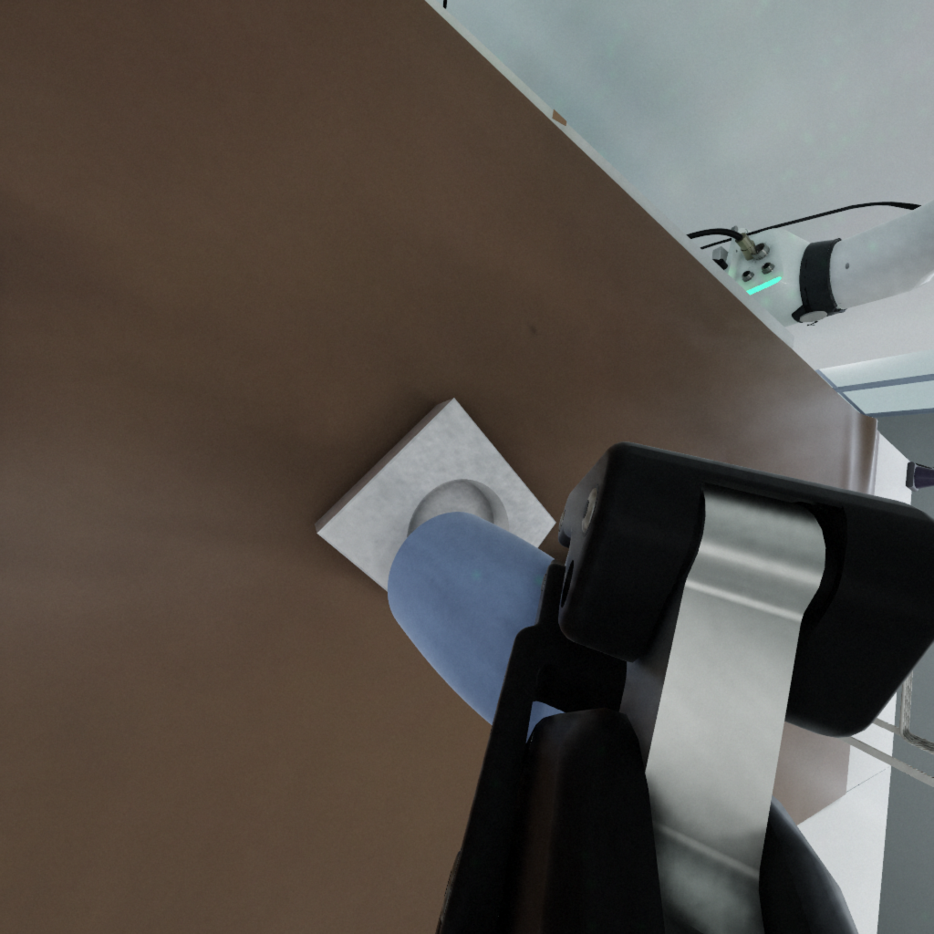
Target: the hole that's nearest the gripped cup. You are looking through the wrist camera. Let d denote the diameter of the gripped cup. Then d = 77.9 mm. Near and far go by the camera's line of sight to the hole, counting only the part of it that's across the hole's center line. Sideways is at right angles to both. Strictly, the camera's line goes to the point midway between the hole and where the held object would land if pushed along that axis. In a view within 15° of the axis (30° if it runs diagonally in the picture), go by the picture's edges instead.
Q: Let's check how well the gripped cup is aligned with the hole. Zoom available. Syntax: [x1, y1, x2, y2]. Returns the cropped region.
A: [300, 430, 590, 720]
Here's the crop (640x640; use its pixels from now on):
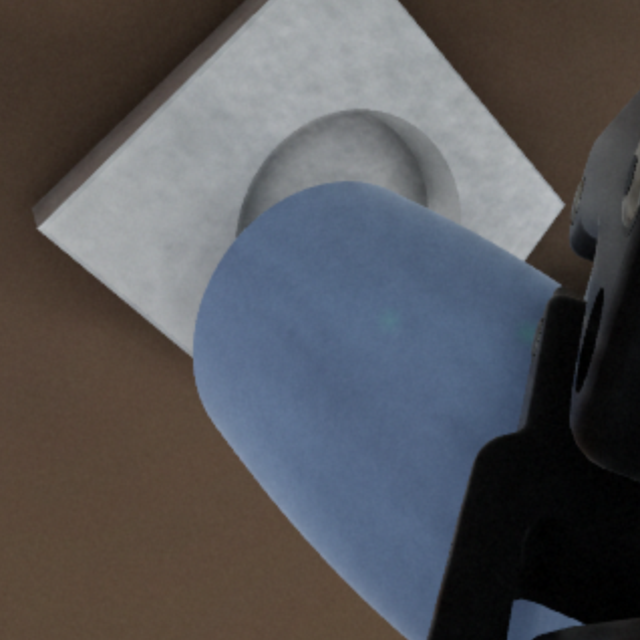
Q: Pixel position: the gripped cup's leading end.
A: (331, 320)
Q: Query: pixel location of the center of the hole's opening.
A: (357, 234)
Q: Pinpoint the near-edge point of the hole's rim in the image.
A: (256, 173)
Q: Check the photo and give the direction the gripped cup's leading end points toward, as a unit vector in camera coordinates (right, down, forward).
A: [-0.51, -0.09, 0.86]
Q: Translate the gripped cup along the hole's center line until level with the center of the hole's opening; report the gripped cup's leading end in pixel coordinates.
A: (291, 291)
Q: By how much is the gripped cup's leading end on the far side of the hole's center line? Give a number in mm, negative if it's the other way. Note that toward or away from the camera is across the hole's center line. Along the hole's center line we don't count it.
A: -10.8
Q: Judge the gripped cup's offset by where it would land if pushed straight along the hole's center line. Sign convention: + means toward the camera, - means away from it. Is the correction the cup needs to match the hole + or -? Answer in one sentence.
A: The correction is -.
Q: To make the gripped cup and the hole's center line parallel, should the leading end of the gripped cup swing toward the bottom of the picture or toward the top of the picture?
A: Down
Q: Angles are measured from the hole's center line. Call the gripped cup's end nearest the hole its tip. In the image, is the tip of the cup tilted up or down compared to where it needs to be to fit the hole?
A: up
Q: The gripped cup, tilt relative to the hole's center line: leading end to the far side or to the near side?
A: Near side
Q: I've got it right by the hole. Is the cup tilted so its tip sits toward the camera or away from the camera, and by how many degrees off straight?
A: Tip toward the camera, 5°
